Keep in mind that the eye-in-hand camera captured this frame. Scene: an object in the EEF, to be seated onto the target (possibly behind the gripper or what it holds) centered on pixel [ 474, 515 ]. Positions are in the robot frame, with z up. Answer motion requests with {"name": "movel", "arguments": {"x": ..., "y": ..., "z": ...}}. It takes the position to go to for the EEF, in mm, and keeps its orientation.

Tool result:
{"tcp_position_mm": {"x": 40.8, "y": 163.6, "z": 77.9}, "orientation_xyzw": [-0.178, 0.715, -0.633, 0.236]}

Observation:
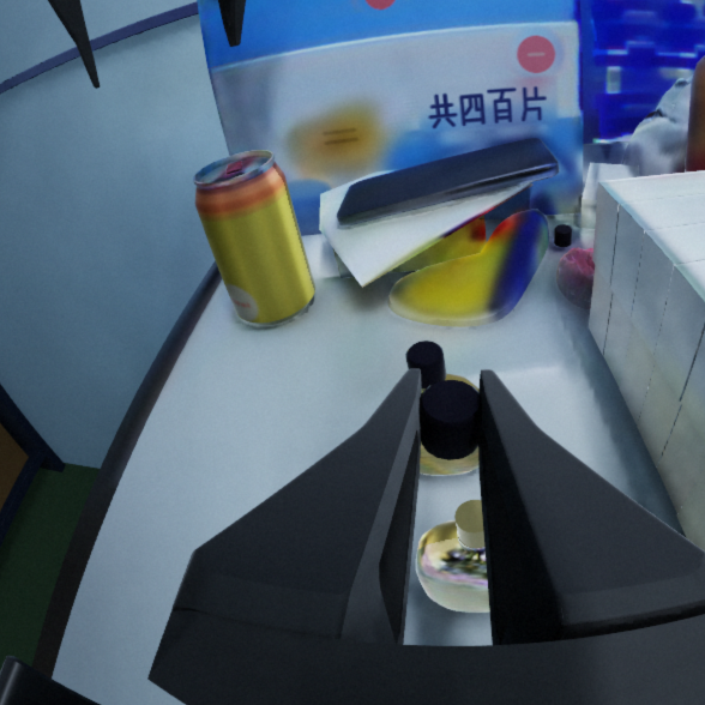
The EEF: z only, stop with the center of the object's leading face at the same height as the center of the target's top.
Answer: {"name": "movel", "arguments": {"x": 40.8, "y": 163.6, "z": 44.7}}

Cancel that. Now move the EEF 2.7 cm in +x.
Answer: {"name": "movel", "arguments": {"x": 67.8, "y": 163.6, "z": 77.9}}
